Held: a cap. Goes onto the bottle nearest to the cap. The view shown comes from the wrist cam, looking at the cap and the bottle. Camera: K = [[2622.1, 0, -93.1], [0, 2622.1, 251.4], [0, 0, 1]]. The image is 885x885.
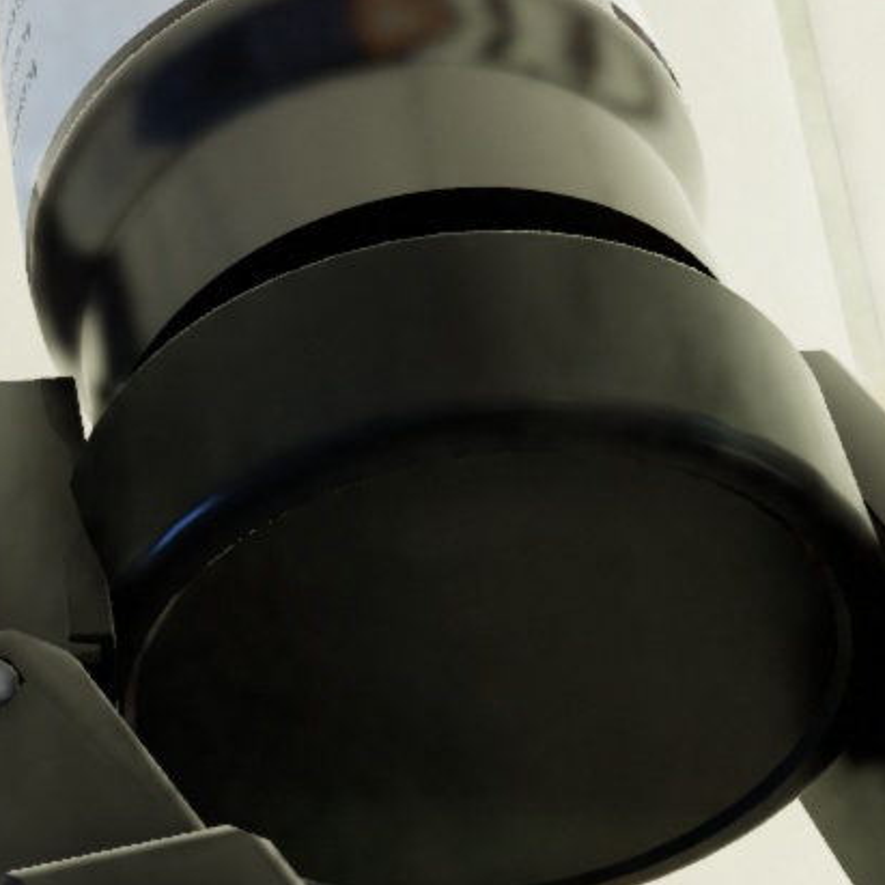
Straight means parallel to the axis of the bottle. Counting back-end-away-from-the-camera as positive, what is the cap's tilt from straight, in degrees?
4 degrees

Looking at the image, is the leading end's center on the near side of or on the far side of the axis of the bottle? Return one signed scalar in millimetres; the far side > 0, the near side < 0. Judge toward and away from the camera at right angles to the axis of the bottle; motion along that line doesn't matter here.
0

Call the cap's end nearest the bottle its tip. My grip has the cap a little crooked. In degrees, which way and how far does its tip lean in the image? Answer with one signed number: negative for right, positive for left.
-4°

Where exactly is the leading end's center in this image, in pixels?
(441, 511)

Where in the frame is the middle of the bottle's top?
(431, 457)

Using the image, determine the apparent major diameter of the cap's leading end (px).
773 px

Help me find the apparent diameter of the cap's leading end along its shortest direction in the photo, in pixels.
508 px

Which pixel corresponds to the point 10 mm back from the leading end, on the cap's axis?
(471, 644)

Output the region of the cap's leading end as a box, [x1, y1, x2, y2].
[62, 226, 829, 746]

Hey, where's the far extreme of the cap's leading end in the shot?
(513, 733)

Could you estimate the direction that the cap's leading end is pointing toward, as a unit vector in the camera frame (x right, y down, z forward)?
[-0.01, -0.67, 0.75]

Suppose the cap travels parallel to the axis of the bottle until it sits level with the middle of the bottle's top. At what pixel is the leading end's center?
(427, 463)

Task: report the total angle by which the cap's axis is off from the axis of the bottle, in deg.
6°
